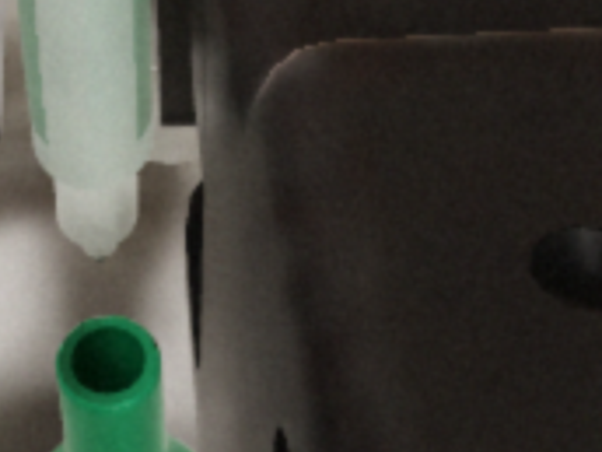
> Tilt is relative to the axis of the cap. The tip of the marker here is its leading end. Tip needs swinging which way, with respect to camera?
Toward the camera.
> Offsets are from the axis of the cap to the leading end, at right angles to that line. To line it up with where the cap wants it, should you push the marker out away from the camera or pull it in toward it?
Pull in
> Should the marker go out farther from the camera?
No
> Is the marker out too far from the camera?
Yes
